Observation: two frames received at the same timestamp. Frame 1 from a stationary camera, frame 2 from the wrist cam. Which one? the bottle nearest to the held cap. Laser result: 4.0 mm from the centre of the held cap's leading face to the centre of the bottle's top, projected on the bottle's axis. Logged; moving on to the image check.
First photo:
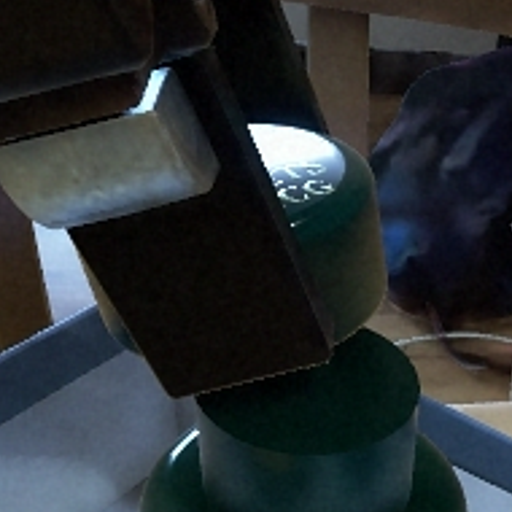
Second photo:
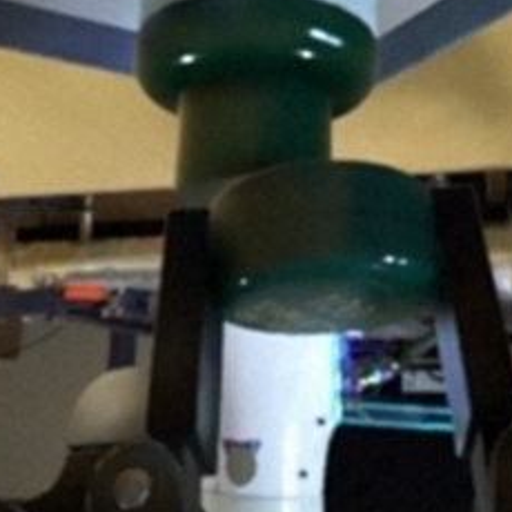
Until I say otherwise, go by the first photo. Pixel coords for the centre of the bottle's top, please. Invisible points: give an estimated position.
(309, 380)
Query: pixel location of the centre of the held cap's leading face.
(250, 296)
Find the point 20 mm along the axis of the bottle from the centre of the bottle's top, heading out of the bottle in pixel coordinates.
(308, 256)
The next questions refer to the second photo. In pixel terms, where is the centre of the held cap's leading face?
(320, 207)
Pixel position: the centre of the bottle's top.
(253, 197)
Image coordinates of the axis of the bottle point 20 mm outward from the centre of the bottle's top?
(249, 305)
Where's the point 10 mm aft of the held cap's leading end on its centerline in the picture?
(324, 261)
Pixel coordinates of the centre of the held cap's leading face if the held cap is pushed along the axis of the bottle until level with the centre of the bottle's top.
(319, 185)
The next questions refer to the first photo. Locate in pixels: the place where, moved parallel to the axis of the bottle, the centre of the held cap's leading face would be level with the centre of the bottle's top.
(251, 319)
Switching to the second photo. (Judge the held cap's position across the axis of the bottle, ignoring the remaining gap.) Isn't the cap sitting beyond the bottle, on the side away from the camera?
No
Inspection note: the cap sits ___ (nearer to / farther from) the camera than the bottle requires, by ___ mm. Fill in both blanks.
Nearer to, 9.9 mm
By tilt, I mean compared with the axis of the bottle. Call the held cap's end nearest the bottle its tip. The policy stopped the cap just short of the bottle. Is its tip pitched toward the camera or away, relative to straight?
Its tip is pitched away from the camera.
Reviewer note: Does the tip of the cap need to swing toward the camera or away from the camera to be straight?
The tip needs to swing 10° toward the camera.
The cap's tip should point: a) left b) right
b
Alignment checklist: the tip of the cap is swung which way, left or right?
left
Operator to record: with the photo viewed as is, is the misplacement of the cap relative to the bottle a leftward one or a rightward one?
Rightward
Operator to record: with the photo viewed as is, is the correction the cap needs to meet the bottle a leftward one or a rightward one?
Leftward
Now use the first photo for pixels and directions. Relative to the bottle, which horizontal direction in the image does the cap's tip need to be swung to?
Left
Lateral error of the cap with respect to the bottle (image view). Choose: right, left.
Left
